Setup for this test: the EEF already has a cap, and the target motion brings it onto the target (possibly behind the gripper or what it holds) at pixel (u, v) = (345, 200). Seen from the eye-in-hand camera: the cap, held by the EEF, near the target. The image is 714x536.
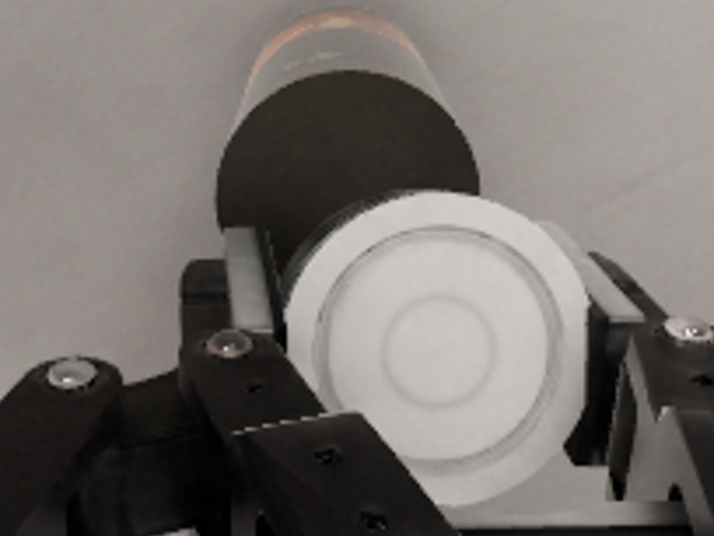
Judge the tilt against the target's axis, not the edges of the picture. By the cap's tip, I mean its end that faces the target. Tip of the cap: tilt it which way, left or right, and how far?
11° to the right

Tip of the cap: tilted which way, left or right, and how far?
11° to the left

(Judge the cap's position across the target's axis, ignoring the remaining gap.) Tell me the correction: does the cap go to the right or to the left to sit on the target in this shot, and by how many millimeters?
To the left, 7.1 millimeters

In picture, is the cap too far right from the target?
Yes

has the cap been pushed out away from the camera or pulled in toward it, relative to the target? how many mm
pushed out away from the camera, 14.6 mm

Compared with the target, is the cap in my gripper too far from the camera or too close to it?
It's too far from the camera.

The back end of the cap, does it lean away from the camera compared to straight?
No

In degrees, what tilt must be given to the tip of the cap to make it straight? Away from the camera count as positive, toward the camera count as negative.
-12°
